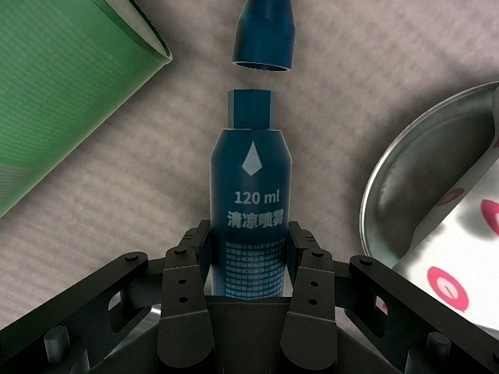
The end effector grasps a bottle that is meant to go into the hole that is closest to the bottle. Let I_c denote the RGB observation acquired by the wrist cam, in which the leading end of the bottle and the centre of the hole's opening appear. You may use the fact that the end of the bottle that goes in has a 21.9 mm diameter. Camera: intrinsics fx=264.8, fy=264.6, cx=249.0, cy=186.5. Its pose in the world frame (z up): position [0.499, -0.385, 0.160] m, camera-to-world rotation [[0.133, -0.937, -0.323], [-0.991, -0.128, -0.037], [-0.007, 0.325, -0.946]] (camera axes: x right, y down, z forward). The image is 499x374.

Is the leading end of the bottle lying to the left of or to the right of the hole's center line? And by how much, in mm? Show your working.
Leading end at (252, 91), hole at (261, 67)
Gap along the axis ≈ 11.7 mm
Pushed straight in, it lands at (255, 65)
Its miss has a component of 6.6 px to the left
Scale that way ≈ 2.11 px/mm
Offset = 6.6 / 2.11 = 3.1 mm
Final answer: 3.1 mm left
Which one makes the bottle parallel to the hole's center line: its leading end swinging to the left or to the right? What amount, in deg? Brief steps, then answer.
Leading end at (252, 91)
50 mm back along its center line: (250, 191)
If it were straight, that would be at (241, 188)
The difference has a component of 9.3 px to the right
At about 1.86 px/mm, that's 9.3 / 1.86 = 5.0 mm
Its rear end leans asin(5.0 / 50) = 6° that way, so its leading end points to the left
Final answer: 6° right
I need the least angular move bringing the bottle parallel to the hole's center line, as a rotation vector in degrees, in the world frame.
[0, -5, -6]
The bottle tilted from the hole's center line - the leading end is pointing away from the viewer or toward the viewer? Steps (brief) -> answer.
If it were straight, the bottle would be seen about 89° from end-on
It's seen about 84° from end-on
Its rear end leans 89 - 84 = 5° toward the viewer, so its leading end points away from the viewer
Final answer: Away
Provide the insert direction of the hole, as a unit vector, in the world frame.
[1.00, 0.02, 0.00]
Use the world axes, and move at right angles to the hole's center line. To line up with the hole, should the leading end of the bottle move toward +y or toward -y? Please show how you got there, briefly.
Move to the right ≈ 3.1 mm, along [0.02, -1.00, 0.01]
Move away from the viewer ≈ 2.0 mm, along [0.00, -0.01, -1.00]
y: 3.1 × -1.0 + 2.0 × -0.01 = -3.1 mm
Final answer: -y
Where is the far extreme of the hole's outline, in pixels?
(261, 69)
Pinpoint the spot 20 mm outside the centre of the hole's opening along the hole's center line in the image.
(256, 110)
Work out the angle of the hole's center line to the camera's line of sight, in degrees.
84
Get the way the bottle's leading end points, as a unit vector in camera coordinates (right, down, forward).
[0.02, -0.97, -0.24]
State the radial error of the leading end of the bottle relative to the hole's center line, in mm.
3.7
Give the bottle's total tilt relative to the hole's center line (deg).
8
